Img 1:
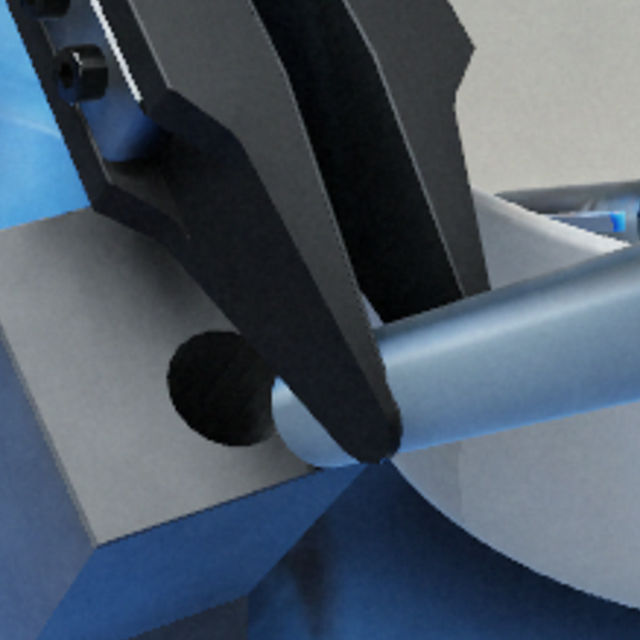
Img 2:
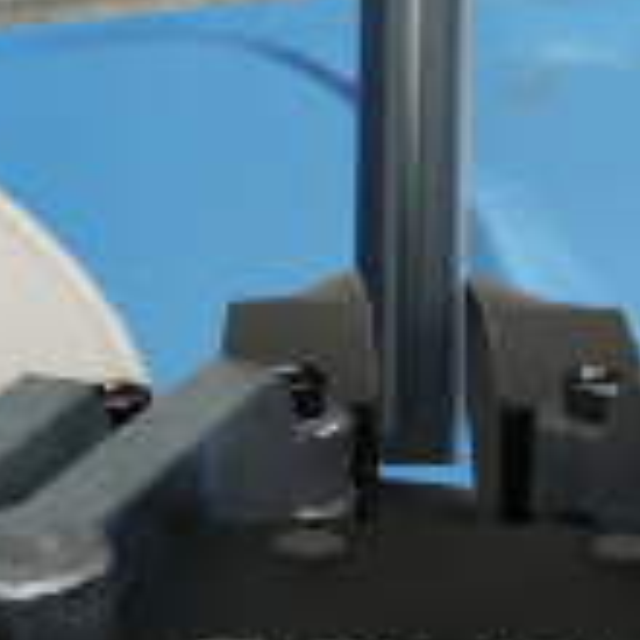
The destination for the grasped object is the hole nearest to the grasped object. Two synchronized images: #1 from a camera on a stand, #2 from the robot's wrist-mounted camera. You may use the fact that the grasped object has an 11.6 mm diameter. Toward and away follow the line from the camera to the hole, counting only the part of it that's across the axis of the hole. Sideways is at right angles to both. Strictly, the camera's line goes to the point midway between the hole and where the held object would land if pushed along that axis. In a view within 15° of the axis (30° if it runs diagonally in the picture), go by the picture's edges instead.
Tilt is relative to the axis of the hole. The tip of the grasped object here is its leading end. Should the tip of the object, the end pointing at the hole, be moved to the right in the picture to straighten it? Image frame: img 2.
No
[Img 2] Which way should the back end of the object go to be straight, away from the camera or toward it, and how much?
Toward the camera, 17.7 degrees.
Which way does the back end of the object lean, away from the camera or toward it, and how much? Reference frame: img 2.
Away from the camera, 17.7 degrees.
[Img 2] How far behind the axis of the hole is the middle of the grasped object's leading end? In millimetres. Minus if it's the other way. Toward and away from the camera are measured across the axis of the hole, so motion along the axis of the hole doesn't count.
+5.1
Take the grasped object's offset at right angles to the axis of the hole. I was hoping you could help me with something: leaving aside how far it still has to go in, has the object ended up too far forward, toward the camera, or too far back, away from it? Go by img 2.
back
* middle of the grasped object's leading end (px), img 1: (323, 408)
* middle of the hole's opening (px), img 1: (229, 387)
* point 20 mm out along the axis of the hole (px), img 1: (296, 290)
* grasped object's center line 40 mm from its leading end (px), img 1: (609, 330)
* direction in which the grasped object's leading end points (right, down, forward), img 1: [-0.39, 0.23, 0.89]
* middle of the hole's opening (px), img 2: (471, 527)
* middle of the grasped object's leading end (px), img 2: (408, 462)
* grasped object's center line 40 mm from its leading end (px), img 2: (413, 69)
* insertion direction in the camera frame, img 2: [-0.13, 0.97, 0.22]
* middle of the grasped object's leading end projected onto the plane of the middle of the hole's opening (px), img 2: (403, 496)
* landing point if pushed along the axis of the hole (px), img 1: (310, 423)
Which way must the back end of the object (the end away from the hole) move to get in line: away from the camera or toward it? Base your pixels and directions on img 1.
Away from the camera
